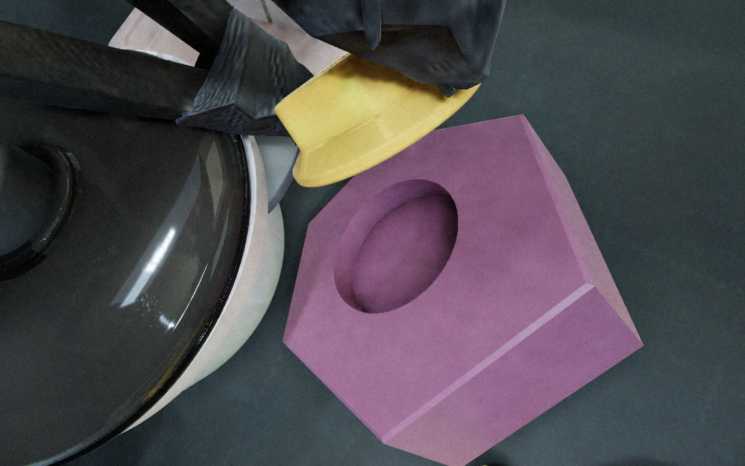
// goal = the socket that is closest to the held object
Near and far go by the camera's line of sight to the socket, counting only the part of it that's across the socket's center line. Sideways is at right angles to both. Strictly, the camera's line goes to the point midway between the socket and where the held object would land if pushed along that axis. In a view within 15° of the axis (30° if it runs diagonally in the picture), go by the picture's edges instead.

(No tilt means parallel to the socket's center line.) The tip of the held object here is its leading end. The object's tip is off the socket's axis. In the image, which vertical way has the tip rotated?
Down
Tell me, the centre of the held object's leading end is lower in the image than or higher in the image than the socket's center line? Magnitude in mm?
16.3 mm higher
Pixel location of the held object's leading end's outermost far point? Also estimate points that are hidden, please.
(353, 122)
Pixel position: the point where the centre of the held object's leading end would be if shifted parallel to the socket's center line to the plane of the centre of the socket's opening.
(463, 210)
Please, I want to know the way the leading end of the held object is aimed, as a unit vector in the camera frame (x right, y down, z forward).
[0.56, 0.77, 0.30]
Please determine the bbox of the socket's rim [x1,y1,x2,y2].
[334, 179, 457, 313]
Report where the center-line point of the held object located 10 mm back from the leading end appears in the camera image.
(350, 75)
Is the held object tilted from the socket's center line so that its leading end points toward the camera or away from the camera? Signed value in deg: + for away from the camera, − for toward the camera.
-10
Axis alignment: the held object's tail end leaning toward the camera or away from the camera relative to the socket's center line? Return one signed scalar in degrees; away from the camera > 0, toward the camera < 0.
10
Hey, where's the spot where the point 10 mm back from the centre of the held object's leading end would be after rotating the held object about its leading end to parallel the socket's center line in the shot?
(340, 87)
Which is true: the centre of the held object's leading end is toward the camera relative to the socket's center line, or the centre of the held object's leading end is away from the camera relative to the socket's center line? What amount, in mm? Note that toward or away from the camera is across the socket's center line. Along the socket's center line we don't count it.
10.8 mm toward
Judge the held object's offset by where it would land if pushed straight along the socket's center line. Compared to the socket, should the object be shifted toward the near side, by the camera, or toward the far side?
Toward the far side, 10.8 mm.
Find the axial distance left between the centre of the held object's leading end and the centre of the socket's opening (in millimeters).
27.5
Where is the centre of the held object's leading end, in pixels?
(380, 126)
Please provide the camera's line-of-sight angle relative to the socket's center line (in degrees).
50
